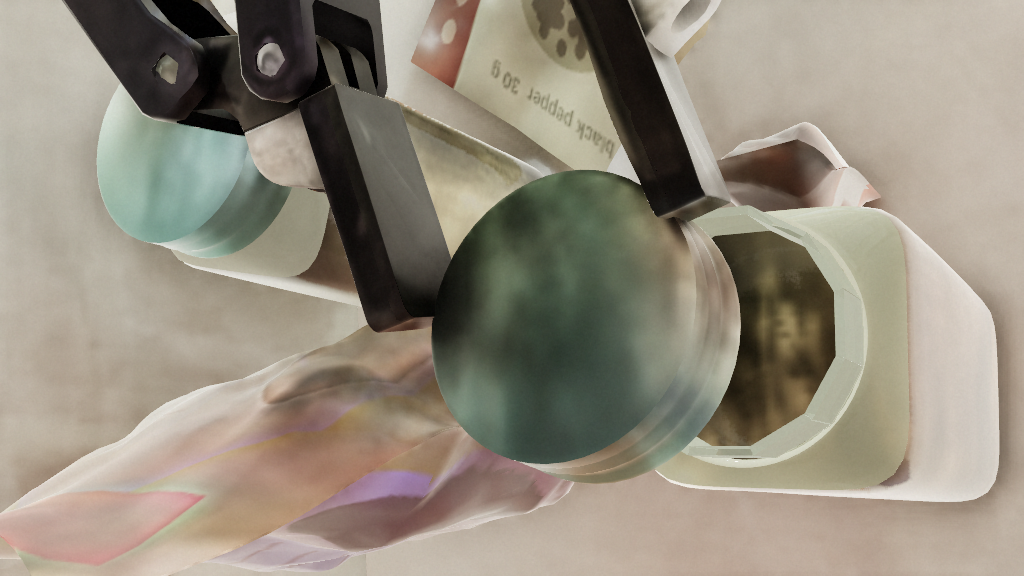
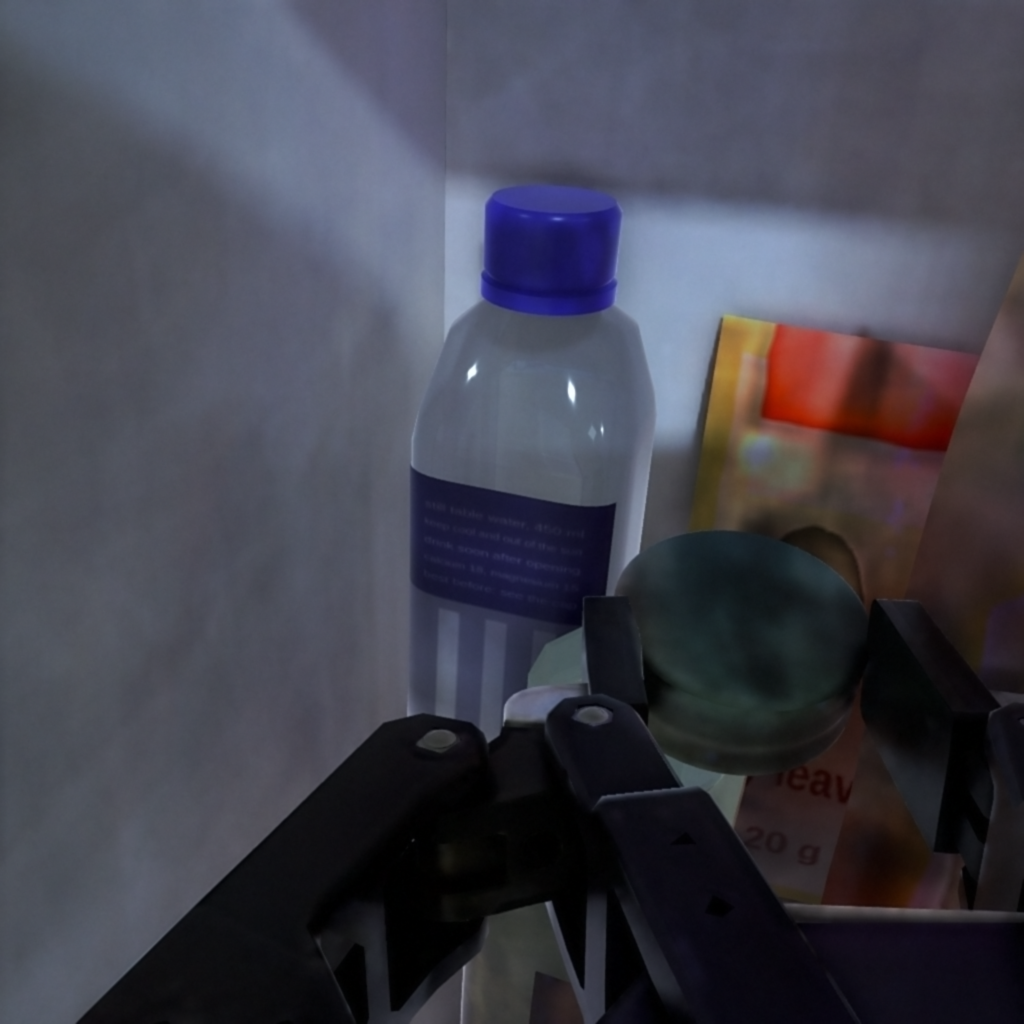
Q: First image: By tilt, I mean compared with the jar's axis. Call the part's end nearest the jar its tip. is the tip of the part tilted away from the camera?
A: no
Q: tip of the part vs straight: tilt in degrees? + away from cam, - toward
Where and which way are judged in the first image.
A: -5°
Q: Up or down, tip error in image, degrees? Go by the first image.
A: Down 7°
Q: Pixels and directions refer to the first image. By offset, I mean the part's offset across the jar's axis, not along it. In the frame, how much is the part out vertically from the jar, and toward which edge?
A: 6.7 mm, toward the bottom edge
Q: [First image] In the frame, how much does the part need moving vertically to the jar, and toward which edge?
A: 6.7 mm, toward the top edge
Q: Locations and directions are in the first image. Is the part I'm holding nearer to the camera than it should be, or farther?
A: It's farther than it should be.
